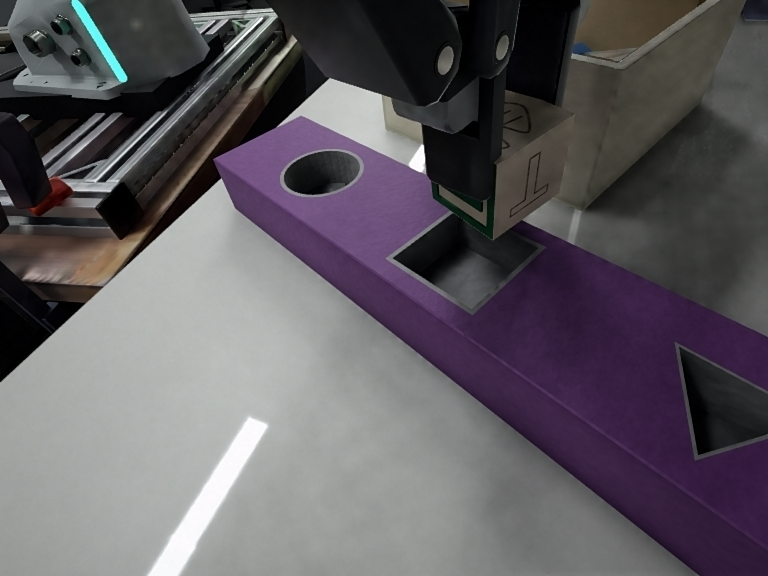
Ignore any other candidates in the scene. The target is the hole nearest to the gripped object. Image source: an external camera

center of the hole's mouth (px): (464, 253)
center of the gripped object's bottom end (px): (493, 196)
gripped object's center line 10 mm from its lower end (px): (495, 172)
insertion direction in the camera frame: [0.10, 0.67, 0.74]
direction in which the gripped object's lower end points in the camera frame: [0.16, 0.60, 0.79]
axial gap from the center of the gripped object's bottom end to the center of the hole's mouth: 10.9 mm
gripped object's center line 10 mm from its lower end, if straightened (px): (496, 170)
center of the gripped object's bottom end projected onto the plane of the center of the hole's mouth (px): (491, 221)
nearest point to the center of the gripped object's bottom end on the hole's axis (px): (465, 228)
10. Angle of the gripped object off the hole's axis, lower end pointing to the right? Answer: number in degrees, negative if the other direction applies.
2
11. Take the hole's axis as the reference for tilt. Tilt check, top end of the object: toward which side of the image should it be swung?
Right
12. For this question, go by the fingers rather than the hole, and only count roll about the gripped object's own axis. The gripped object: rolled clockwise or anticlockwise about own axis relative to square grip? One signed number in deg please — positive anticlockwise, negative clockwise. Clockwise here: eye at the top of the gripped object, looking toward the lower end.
-12
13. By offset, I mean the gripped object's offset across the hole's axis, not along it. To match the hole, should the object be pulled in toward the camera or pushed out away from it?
Pulled in
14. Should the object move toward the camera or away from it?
toward
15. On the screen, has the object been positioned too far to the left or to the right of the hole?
It has been positioned too far to the right.
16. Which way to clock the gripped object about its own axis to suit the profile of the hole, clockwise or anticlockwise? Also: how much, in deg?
anticlockwise, 8 degrees
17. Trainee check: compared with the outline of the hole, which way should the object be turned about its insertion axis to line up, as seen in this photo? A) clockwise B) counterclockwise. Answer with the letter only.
B
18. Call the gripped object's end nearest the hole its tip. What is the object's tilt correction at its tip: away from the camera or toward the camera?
The tip needs 5° toward the camera.
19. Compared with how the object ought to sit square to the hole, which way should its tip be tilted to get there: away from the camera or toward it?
Toward it
